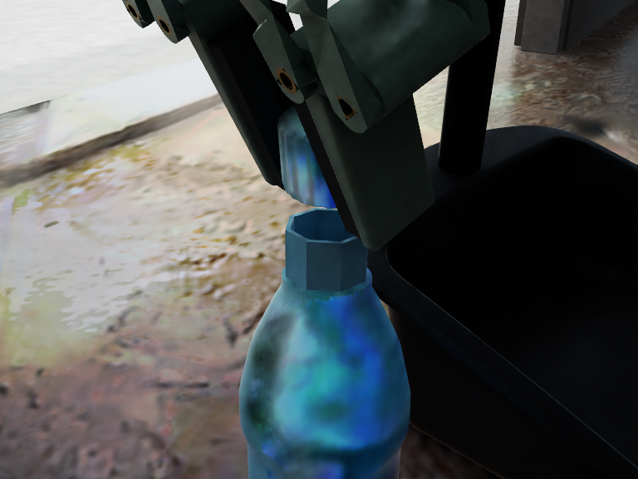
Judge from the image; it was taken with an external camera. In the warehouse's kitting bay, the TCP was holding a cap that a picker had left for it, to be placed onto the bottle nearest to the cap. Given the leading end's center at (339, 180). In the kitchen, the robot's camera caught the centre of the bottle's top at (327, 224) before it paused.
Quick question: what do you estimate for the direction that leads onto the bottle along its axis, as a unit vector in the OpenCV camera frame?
[-0.01, 0.90, 0.44]
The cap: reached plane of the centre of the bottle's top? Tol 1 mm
No
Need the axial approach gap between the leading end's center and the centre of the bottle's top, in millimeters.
18
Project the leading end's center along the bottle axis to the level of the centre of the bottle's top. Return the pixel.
(337, 239)
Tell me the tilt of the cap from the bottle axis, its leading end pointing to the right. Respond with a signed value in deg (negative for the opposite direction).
4
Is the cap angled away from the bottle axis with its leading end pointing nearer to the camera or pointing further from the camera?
Further
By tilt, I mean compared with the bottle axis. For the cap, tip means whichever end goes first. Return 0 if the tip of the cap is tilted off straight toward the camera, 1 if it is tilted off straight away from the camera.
1
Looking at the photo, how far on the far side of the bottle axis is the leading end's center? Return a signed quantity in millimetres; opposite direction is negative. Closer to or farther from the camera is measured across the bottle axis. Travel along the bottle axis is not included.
-10
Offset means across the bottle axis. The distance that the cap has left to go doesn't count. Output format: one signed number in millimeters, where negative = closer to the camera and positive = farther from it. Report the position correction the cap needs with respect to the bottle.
10
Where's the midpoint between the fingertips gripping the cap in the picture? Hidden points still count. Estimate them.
(342, 186)
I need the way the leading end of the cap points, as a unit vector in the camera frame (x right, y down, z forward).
[0.06, 0.84, 0.54]
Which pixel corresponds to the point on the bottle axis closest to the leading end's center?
(329, 167)
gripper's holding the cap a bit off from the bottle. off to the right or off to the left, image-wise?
to the right
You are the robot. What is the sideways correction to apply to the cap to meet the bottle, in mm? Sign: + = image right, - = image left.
-3 mm
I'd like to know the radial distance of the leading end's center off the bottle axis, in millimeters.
10
